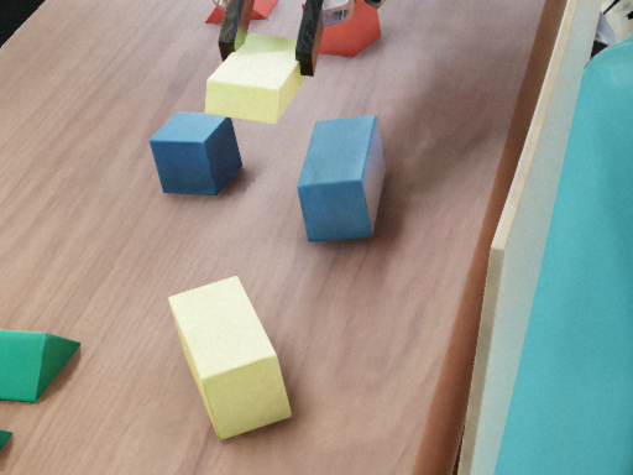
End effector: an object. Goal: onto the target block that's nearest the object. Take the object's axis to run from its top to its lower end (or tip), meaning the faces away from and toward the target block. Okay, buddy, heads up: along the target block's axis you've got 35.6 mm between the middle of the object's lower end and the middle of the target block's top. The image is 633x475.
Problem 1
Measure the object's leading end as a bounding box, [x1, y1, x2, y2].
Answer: [204, 63, 310, 124]
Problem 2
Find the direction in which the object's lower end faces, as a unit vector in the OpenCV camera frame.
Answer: [-0.10, 0.93, 0.35]
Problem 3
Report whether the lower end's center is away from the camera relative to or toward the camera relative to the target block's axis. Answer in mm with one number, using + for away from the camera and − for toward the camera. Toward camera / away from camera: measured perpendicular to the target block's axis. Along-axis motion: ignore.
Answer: -2.9
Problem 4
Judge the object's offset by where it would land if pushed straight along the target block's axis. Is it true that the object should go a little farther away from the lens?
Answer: Yes
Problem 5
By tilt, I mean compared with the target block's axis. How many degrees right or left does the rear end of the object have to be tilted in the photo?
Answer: 17.4° left.
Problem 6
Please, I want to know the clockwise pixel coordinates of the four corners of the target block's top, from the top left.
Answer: (315, 120), (377, 113), (361, 180), (294, 186)
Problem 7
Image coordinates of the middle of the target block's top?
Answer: (337, 148)
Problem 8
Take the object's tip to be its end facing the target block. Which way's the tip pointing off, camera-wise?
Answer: Toward the camera.
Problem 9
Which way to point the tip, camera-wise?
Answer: Away from the camera.
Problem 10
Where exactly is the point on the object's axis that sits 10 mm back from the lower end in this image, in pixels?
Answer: (262, 69)
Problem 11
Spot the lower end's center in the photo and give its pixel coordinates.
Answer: (260, 92)
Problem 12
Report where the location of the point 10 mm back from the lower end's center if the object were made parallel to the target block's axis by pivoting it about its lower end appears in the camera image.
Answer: (255, 71)
